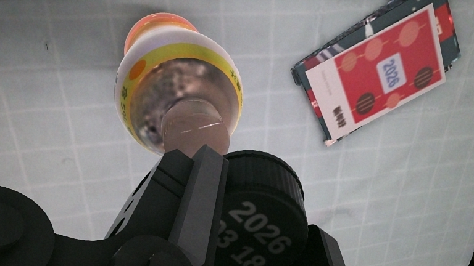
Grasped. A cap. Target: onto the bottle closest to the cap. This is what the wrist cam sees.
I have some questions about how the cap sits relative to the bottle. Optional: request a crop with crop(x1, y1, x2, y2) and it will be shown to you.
crop(110, 56, 320, 266)
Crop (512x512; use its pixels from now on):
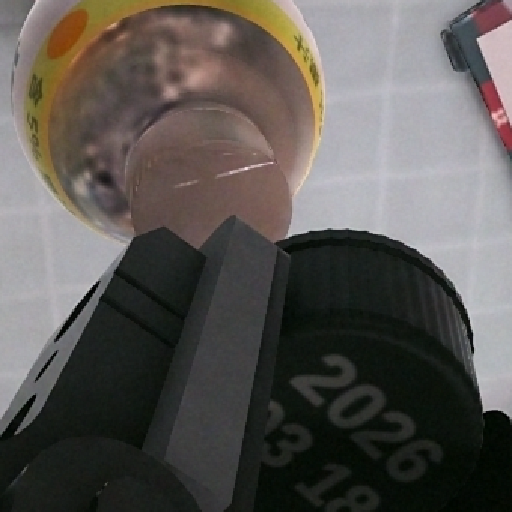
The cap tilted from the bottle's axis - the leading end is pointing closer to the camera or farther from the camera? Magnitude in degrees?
farther, 5°
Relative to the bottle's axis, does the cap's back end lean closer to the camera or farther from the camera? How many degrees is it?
closer, 5°
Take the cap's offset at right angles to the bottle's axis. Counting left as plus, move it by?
8.9 mm
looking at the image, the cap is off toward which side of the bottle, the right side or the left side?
the right side
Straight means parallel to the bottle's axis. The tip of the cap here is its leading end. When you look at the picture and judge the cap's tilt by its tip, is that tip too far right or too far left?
The tip is too far right.
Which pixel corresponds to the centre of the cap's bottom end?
(339, 344)
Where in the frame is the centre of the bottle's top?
(214, 214)
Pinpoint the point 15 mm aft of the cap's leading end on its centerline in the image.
(338, 430)
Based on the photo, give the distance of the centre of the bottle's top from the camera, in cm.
13.2 cm
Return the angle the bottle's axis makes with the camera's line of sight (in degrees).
26°
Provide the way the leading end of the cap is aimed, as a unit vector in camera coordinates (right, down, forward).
[0.04, -0.41, 0.91]
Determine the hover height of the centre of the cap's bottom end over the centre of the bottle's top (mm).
38.8 mm
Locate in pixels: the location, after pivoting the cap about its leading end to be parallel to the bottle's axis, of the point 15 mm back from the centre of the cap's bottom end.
(379, 427)
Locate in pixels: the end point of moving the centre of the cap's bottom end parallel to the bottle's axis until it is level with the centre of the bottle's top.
(272, 206)
